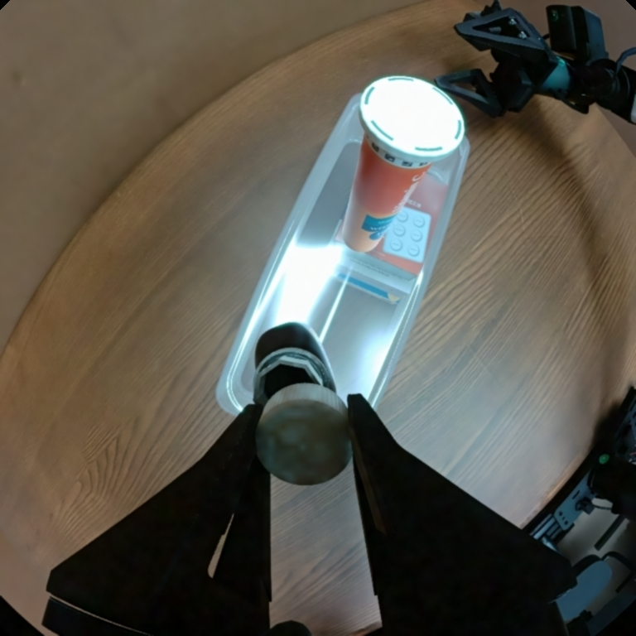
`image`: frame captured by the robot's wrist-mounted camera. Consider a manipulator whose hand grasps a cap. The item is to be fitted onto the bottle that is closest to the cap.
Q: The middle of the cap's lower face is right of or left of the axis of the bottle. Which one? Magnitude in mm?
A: Right, 9.0 mm
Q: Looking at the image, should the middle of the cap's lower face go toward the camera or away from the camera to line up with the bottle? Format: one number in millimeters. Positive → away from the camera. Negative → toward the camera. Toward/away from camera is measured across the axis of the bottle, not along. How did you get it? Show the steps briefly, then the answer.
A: Leading end at (306, 425), bottle at (287, 394)
Gap along the axis ≈ 3.9 mm
Pushed straight on, it lands at (306, 421)
Its miss has a component of 20.9 px away from the camera
Scale that way ≈ 2.77 px/mm
Offset = 20.9 / 2.77 = 7.5 mm
Answer: -7.5
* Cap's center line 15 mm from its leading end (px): (303, 446)
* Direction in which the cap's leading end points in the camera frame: [0.01, -0.07, 1.00]
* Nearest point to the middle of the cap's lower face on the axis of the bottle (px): (285, 396)
